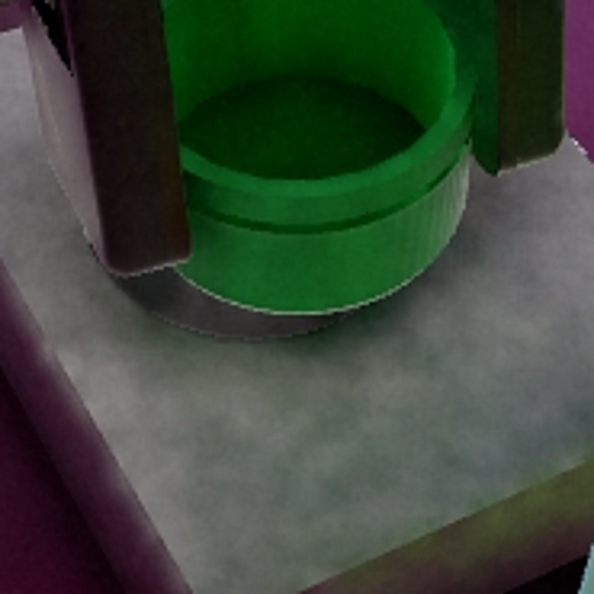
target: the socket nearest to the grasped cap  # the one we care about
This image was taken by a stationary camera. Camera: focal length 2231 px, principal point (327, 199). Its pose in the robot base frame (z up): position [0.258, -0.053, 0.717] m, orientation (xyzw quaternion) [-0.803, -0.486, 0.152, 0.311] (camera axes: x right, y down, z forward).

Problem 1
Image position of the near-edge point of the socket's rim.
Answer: (240, 338)
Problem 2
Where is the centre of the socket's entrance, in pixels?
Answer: (249, 203)
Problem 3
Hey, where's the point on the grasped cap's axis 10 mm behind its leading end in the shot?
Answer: (299, 117)
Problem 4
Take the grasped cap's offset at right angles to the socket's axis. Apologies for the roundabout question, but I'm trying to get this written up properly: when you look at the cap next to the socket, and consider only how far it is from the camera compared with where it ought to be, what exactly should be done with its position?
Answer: Move it farther from the camera
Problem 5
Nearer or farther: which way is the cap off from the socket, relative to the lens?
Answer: Nearer
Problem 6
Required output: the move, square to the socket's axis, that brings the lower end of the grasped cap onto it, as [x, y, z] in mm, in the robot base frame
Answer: [-3.2, -3.1, 0.0]
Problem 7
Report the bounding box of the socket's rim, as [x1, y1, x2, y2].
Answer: [81, 81, 417, 338]
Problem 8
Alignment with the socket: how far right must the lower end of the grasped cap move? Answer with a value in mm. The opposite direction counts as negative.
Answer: -4.4
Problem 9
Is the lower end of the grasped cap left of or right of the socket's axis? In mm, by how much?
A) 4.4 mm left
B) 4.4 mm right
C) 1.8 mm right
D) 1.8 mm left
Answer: B
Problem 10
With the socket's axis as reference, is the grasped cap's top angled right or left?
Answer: Left
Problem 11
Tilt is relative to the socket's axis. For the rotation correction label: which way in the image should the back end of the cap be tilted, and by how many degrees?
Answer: Right, 3°
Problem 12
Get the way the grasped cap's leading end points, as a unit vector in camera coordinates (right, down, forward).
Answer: [0.00, 0.66, 0.75]
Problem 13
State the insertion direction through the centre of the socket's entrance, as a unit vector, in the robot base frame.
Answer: [0.00, 0.00, -1.00]
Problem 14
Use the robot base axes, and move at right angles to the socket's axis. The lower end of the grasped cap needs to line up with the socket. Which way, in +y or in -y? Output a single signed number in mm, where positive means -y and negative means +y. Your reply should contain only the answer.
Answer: 3.1
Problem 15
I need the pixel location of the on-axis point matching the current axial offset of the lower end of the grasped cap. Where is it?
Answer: (250, 182)
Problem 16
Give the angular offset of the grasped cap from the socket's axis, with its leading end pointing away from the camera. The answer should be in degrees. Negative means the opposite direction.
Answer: -1
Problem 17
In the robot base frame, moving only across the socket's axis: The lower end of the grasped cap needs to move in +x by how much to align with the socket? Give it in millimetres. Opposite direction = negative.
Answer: -3.2
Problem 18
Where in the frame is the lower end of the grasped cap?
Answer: (299, 196)
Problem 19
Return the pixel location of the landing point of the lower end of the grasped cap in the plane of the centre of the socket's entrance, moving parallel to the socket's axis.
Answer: (298, 217)
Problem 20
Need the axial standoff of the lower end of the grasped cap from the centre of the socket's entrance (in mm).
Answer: 2.9
